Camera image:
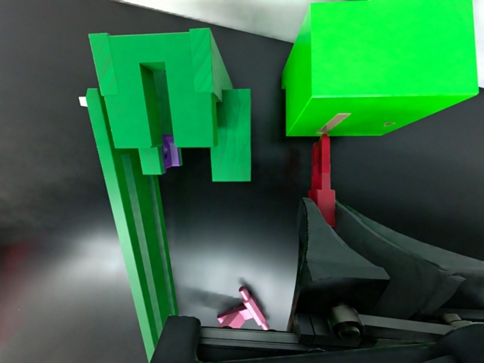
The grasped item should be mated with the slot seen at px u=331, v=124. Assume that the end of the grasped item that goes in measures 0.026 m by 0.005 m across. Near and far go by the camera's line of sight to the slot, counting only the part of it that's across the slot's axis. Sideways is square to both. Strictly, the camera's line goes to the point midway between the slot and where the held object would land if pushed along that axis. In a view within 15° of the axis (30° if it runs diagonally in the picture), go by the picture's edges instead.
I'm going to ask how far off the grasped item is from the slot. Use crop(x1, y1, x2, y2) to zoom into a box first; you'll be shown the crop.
crop(270, 100, 400, 230)
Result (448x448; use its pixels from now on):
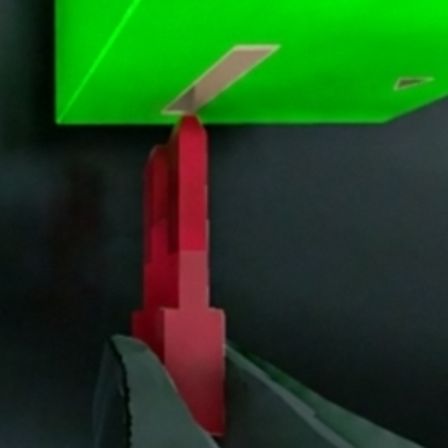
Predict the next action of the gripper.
Turn the grasped item 7 degrees clockwise, as seen from its back end. Shift the grasped item 6.9 mm right and 17.1 mm towards the camera. Then push it straight in.
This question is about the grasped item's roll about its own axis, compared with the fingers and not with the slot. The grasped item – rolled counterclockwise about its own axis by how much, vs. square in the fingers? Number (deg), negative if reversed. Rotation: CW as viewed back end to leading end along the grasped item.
+6
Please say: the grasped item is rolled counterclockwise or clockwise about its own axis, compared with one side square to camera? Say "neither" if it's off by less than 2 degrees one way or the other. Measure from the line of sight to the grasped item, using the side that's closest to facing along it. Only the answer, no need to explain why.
Clockwise
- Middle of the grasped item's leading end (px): [171, 134]
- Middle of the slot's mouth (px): [211, 84]
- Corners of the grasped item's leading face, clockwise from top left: [180, 113], [200, 112], [164, 151], [148, 151]
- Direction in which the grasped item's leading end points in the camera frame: [0.02, -1.00, 0.07]
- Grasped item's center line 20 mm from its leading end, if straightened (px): [173, 231]
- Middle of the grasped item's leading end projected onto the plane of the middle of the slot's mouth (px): [171, 119]
